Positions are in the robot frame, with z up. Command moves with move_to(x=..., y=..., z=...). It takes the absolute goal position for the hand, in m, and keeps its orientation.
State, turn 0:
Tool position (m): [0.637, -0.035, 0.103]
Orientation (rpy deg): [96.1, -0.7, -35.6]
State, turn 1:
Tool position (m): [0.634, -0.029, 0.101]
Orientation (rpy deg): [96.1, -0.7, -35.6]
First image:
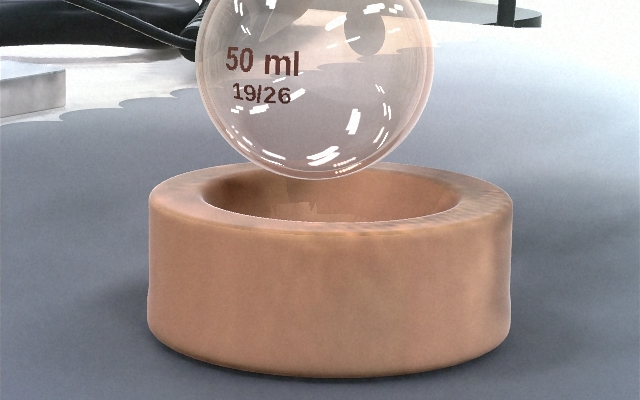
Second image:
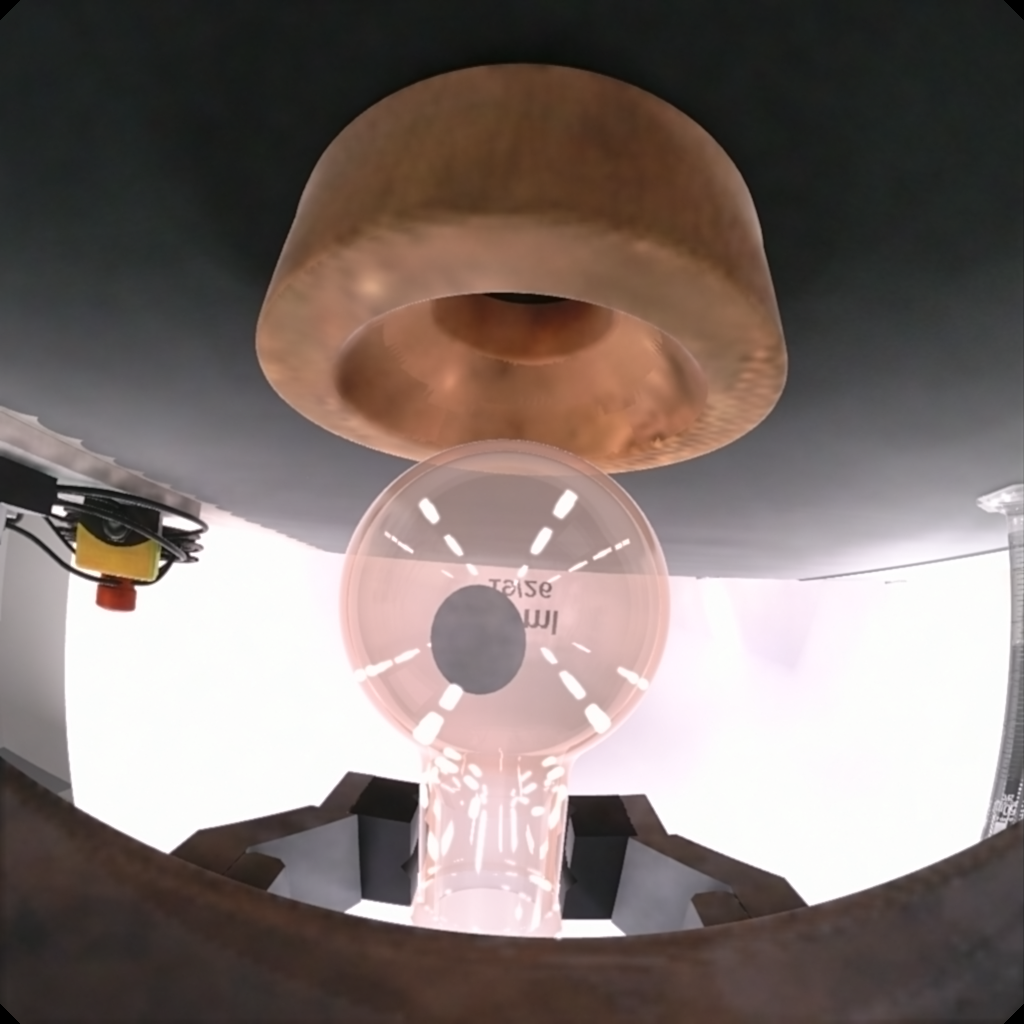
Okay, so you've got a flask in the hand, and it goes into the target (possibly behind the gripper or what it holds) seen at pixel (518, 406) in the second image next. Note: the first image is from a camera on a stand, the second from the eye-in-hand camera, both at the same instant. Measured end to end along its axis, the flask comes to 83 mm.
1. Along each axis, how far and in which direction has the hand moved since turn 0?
[-0.003, 0.006, -0.002]
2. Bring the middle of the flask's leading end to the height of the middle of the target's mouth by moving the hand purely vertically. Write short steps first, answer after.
Now at [0.634, -0.029, 0.101]
Move by [0.000, 0.000, -0.004]
x: 0.634 + 0.000 = 0.634
y: -0.029 + 0.000 = -0.029
z: 0.101 - 0.004 = 0.097
Answer: move_to(x=0.634, y=-0.029, z=0.097)
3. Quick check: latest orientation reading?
[96.1, -0.7, -35.6]
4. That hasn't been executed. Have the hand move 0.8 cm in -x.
move_to(x=0.626, y=-0.029, z=0.101)
